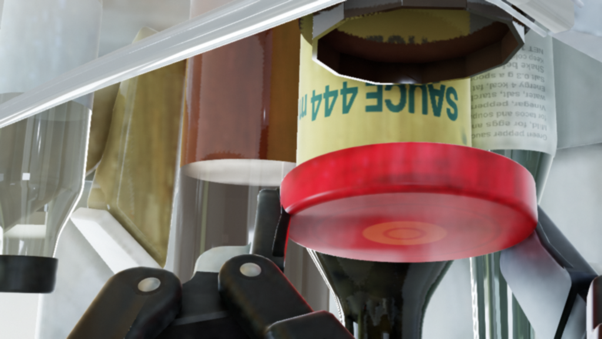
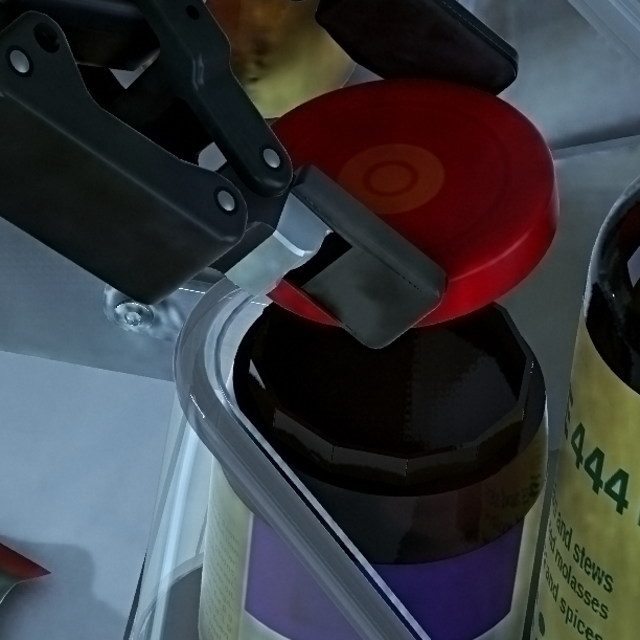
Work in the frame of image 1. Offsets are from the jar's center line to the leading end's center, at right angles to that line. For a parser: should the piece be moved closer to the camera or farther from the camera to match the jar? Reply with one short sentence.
It should be moved farther from the camera.
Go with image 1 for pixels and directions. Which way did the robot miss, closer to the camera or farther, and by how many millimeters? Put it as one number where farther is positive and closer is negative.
-3.6 mm
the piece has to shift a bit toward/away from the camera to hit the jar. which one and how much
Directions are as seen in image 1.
away, 3.6 mm
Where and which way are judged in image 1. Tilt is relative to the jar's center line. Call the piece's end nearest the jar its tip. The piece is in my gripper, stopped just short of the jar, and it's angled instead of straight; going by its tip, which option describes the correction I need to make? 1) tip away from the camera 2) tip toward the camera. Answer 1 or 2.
2
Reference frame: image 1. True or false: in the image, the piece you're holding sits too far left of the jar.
True
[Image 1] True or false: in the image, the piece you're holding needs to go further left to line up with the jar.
False
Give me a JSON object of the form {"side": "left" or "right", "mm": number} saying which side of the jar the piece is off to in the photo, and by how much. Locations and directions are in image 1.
{"side": "left", "mm": 2.9}
